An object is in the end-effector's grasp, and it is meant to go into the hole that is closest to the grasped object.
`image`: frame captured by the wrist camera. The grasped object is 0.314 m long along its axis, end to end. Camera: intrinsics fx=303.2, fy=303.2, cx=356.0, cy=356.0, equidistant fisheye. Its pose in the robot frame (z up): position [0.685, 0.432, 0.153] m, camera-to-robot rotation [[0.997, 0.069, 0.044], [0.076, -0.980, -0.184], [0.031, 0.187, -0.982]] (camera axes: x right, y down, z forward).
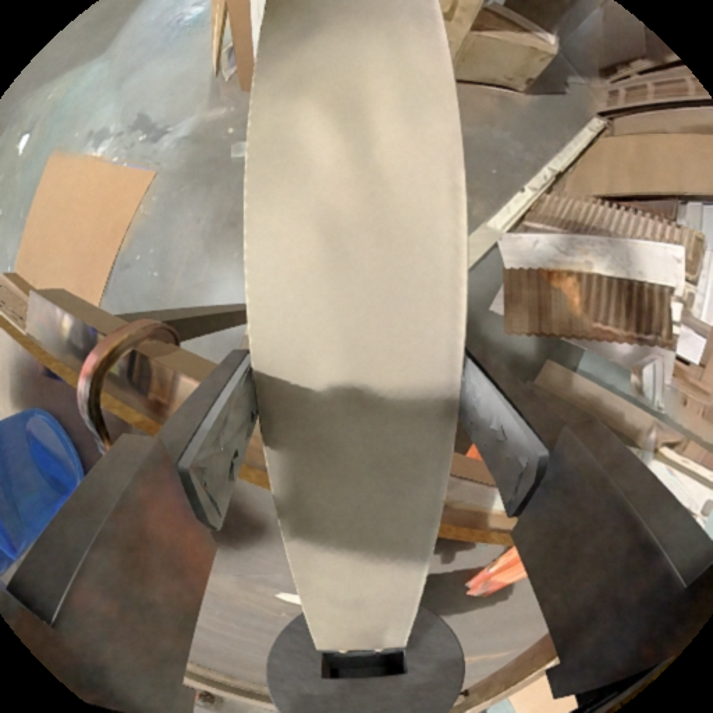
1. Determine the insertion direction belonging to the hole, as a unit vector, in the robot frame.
[0.17, -0.99, 0.00]
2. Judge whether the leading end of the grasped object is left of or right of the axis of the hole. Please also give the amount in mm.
1.1 mm right
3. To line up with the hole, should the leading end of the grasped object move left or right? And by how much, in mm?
1.1 mm left
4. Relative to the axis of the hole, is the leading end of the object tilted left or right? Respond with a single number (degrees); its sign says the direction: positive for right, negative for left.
-3.7
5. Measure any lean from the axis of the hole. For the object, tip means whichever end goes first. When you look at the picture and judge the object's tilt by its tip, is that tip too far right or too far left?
The tip is too far left.
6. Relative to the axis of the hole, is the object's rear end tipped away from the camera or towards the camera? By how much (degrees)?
5.1° towards
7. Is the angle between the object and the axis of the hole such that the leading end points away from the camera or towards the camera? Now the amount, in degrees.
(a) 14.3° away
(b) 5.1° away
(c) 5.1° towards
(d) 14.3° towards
b
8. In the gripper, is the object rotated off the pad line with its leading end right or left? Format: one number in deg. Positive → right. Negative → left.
-0.1
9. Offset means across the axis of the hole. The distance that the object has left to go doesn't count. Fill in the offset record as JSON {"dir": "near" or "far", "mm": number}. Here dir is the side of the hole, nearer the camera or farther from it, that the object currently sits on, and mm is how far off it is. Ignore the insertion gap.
{"dir": "far", "mm": 5.0}
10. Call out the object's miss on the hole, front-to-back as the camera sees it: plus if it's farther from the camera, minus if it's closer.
+5.0 mm
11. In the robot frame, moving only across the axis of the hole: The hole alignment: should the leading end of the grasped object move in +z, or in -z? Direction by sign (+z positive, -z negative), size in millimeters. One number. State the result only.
+5.1
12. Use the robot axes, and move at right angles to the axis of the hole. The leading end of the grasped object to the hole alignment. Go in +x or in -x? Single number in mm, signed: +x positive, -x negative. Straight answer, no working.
-0.3
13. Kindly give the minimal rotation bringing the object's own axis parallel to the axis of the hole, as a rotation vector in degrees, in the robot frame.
[-4, -1, 4]
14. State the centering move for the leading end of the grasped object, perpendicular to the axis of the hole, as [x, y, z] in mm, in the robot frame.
[-0.3, 0.0, 5.1]
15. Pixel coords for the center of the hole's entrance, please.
(363, 664)
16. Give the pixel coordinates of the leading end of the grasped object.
(361, 646)
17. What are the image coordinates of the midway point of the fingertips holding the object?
(357, 378)
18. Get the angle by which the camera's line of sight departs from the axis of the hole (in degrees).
21.2
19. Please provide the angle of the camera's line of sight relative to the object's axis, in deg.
19.9
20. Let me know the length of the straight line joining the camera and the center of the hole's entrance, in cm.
21.4 cm
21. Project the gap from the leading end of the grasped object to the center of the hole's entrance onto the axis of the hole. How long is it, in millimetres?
Can't tell exactly from this far: roughly 13 to 35 mm. A closer look would settle it.
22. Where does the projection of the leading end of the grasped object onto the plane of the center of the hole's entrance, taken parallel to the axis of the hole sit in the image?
(363, 657)
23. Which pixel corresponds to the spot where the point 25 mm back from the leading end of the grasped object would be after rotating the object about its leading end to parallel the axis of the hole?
(356, 629)
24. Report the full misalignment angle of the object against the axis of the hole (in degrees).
6.3
